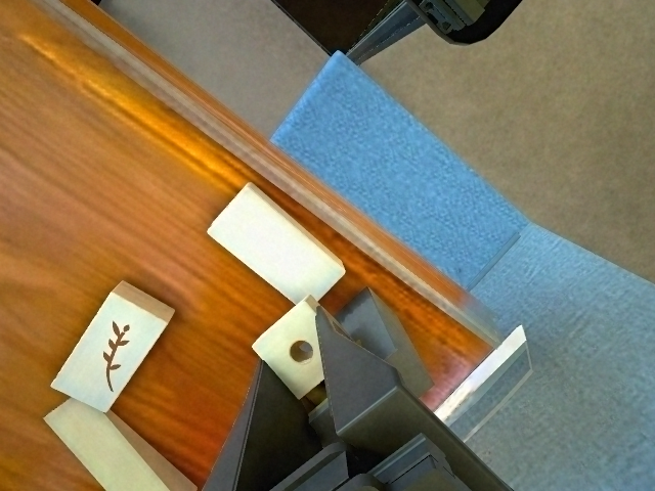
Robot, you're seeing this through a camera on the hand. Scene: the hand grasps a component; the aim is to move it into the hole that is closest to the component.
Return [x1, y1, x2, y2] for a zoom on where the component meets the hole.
[260, 300, 420, 460]
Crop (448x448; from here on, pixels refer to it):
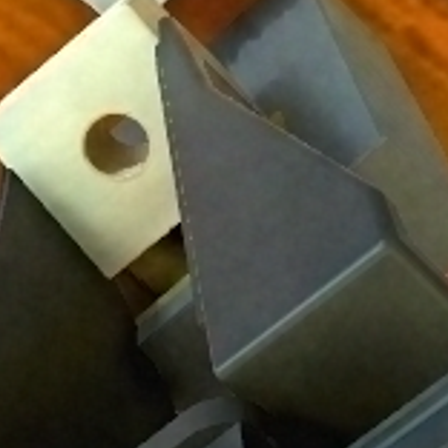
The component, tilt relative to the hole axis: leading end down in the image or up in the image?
Down
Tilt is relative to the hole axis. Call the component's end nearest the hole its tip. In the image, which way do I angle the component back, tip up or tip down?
Tip up
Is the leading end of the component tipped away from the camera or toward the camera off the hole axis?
Toward
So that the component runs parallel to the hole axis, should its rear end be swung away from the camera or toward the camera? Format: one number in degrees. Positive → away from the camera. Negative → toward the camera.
-15.6
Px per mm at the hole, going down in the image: 6.7
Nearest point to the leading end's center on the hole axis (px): x=178, y=215
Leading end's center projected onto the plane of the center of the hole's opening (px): x=204, y=215
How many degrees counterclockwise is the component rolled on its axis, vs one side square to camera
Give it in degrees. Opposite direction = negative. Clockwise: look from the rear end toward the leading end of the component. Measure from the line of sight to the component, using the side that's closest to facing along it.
-19.5
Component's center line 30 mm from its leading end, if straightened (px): x=48, y=80
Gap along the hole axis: 3 mm
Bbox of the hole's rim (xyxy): [114, 130, 283, 333]
